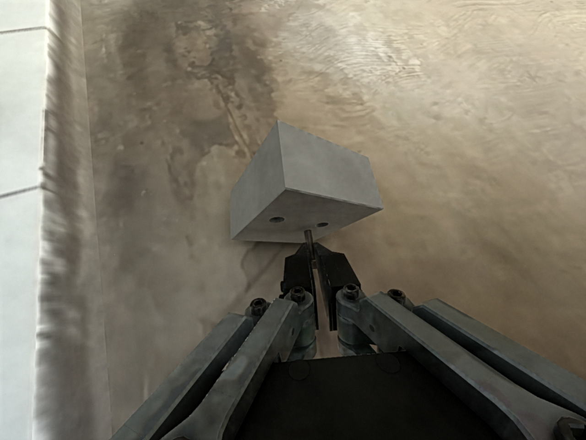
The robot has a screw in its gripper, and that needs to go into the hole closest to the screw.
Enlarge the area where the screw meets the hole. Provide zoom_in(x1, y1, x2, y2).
zoom_in(240, 190, 340, 290)
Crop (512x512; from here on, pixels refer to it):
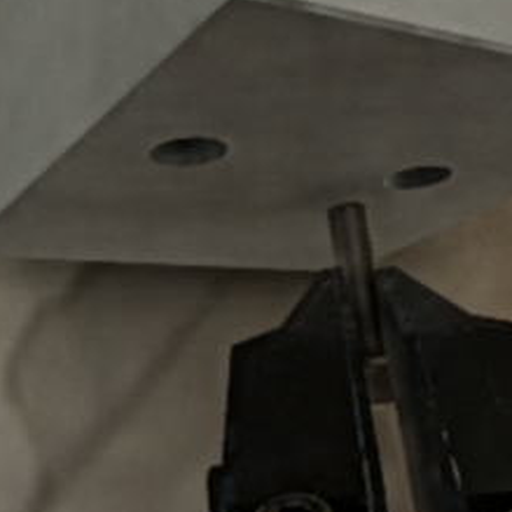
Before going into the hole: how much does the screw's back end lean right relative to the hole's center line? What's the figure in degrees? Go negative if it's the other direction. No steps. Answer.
0
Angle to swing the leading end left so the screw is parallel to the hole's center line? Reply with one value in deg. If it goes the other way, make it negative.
0
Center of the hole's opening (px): [417, 178]
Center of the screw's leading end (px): [346, 207]
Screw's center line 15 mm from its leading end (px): [362, 317]
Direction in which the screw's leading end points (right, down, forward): [-0.12, -0.93, 0.34]
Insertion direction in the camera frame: [-0.12, -0.93, 0.35]
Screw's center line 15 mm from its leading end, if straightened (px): [362, 317]
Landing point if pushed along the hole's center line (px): [344, 193]
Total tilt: 1 degree
